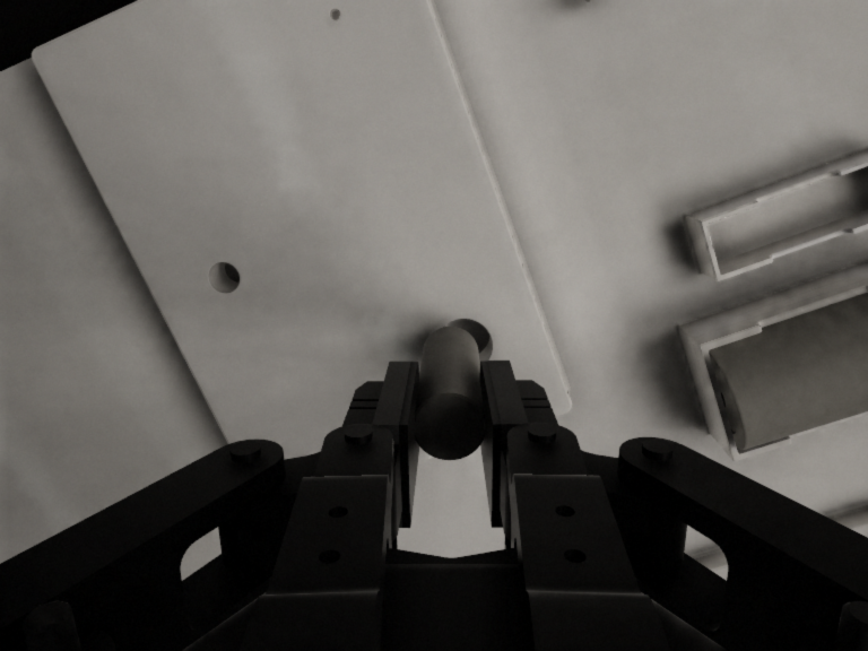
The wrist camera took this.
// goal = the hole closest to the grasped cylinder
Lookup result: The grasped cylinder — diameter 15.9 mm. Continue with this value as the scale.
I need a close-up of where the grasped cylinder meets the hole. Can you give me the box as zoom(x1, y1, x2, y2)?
zoom(390, 270, 560, 440)
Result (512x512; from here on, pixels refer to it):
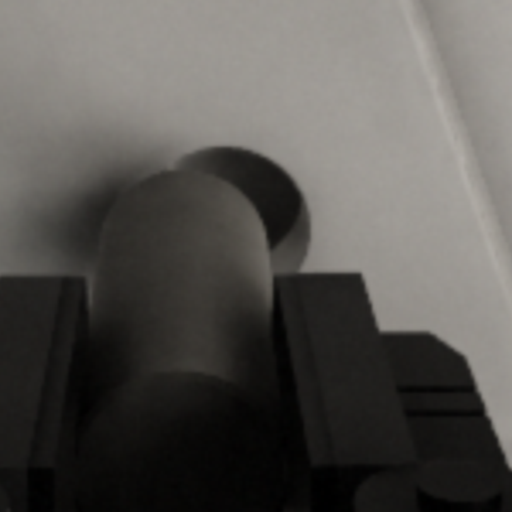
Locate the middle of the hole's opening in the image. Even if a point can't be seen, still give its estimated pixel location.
(222, 230)
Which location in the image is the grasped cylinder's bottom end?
(183, 248)
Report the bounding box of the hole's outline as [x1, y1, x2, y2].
[137, 148, 308, 310]
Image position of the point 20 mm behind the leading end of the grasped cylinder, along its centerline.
(181, 326)
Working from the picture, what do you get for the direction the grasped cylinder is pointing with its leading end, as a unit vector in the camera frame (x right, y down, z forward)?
[0.03, -0.29, 0.96]
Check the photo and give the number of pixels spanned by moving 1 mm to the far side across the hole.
9.7
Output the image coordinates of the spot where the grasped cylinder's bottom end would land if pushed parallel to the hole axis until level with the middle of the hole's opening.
(184, 227)
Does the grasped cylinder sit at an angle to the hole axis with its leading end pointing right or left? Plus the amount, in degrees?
1 degree left
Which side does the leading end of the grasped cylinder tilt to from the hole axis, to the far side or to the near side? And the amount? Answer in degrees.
1 degree to the near side
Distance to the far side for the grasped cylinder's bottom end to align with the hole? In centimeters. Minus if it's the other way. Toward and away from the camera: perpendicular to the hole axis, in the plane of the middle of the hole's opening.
0.02
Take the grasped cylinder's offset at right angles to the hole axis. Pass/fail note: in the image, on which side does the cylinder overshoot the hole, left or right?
Left
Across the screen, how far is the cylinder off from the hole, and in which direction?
3.8 mm to the left
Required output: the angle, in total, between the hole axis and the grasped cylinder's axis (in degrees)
1
